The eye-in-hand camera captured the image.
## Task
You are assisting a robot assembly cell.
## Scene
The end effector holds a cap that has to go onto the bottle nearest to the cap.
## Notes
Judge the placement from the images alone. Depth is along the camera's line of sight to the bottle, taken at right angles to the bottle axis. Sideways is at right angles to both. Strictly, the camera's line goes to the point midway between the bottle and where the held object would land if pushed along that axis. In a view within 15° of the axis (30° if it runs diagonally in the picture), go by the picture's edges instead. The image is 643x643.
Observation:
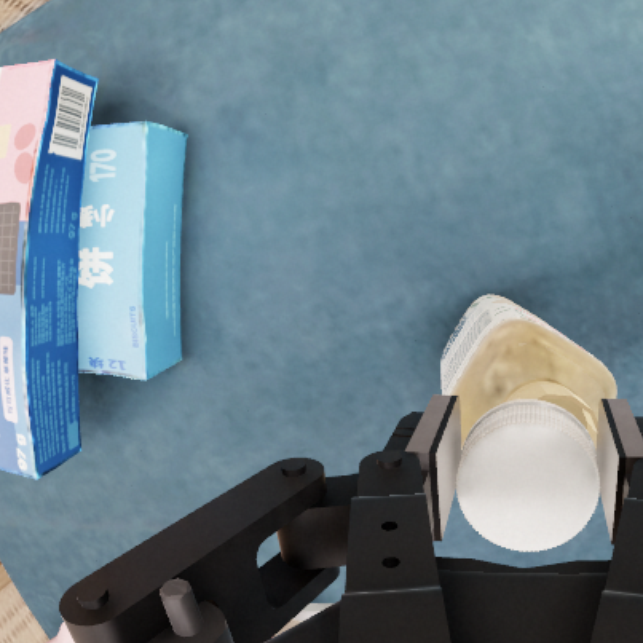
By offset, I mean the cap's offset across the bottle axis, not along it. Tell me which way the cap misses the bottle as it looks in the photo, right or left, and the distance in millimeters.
Left, 9.7 millimeters
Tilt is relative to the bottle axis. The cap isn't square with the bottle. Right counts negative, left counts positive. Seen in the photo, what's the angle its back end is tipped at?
8°
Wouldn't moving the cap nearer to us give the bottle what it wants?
No
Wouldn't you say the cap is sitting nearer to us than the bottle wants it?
Yes
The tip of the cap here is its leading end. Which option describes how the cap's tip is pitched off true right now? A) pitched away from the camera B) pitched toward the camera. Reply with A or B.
A
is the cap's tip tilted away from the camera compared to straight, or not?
yes
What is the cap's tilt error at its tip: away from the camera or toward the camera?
The tip is off by 4° away from the camera.
